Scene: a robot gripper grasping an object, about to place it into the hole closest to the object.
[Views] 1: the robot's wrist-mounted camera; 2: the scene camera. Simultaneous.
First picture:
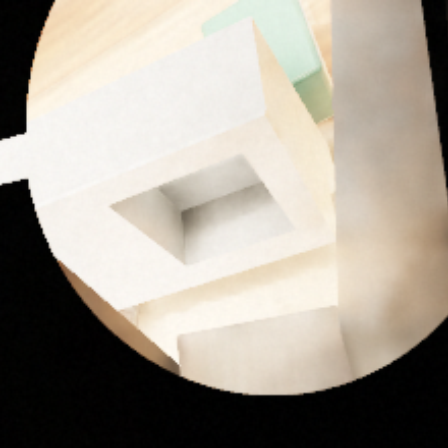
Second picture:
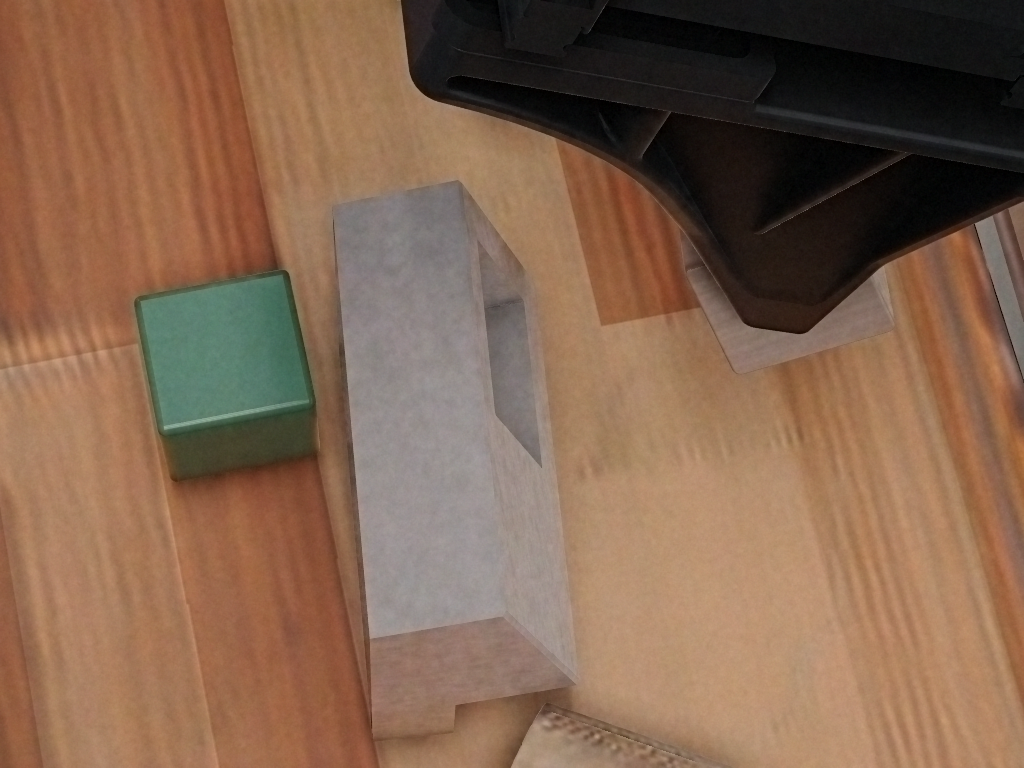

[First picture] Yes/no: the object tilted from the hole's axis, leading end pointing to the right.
No

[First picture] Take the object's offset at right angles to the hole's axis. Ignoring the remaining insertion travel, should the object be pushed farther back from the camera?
Yes.

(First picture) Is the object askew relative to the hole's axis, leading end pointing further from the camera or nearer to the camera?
Further

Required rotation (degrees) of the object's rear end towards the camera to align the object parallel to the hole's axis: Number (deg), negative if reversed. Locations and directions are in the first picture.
-5

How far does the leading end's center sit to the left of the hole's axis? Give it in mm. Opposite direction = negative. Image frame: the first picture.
-7.8

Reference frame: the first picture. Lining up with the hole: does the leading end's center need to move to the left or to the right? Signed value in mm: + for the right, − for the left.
-7.8

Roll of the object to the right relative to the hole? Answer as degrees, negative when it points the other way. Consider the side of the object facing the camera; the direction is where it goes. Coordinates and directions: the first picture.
21
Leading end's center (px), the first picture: (261, 349)
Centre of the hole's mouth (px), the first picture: (209, 218)
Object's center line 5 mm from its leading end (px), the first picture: (266, 371)
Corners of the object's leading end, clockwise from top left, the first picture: (174, 331), (337, 301), (327, 362), (202, 387)
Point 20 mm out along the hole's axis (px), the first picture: (218, 295)
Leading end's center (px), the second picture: (700, 262)
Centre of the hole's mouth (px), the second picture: (510, 355)
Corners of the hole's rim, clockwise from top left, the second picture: (476, 238), (523, 300), (542, 468), (495, 414)
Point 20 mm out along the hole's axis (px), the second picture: (620, 334)
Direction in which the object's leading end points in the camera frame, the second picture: [-0.93, 0.28, 0.23]
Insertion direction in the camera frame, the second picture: [-0.96, 0.18, 0.21]
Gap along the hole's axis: 36.0 mm
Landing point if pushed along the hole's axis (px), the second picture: (501, 301)
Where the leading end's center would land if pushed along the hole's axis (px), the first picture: (241, 200)
